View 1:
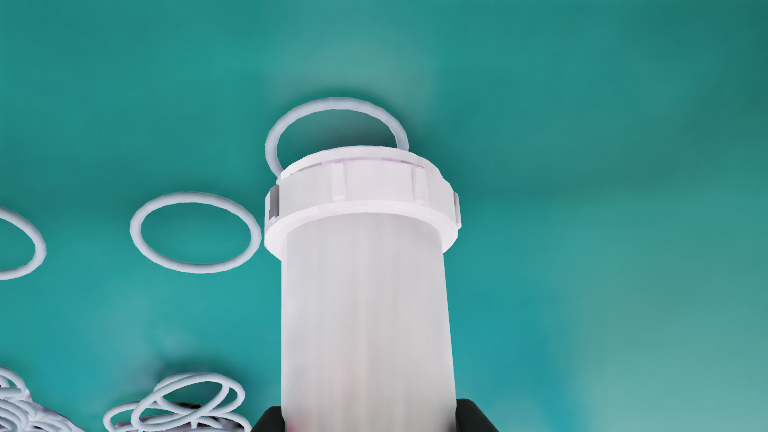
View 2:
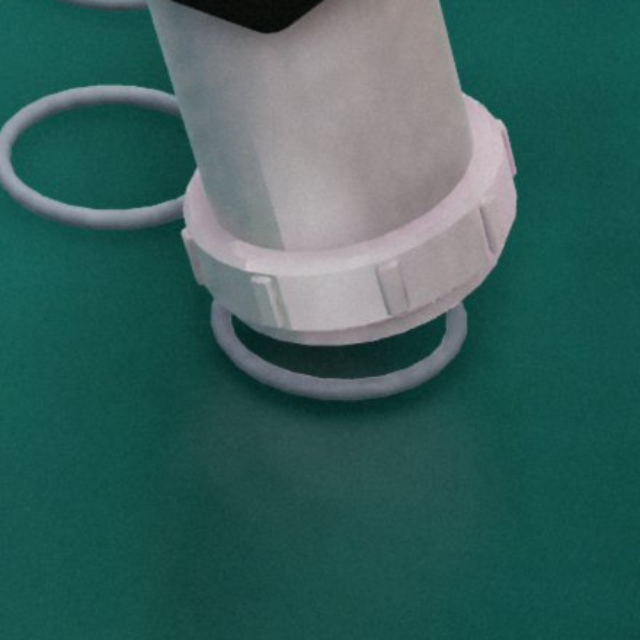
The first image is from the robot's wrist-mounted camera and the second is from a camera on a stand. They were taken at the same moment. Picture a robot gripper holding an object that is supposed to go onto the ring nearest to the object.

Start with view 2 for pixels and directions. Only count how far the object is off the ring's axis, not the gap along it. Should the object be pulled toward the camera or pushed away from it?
pushed

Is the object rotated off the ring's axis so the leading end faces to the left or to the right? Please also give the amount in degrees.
15 deg right

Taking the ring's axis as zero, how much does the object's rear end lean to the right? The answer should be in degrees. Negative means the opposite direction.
-15

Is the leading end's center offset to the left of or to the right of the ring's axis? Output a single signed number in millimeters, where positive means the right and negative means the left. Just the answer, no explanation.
2.2

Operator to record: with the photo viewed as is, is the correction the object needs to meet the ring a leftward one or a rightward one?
Leftward
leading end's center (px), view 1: (359, 183)
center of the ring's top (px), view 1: (337, 155)
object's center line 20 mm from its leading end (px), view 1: (364, 303)
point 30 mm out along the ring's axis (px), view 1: (343, 307)
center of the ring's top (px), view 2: (339, 310)
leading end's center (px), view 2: (365, 260)
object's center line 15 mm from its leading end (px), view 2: (329, 128)
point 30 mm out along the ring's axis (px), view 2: (352, 39)
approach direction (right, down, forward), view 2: [-0.01, 0.77, 0.63]
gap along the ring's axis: 8.1 mm
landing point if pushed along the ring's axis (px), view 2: (361, 331)
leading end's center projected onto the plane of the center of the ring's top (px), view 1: (356, 146)

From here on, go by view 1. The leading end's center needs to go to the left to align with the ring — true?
yes

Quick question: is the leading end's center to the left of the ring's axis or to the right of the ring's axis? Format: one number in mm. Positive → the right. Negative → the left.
3.4
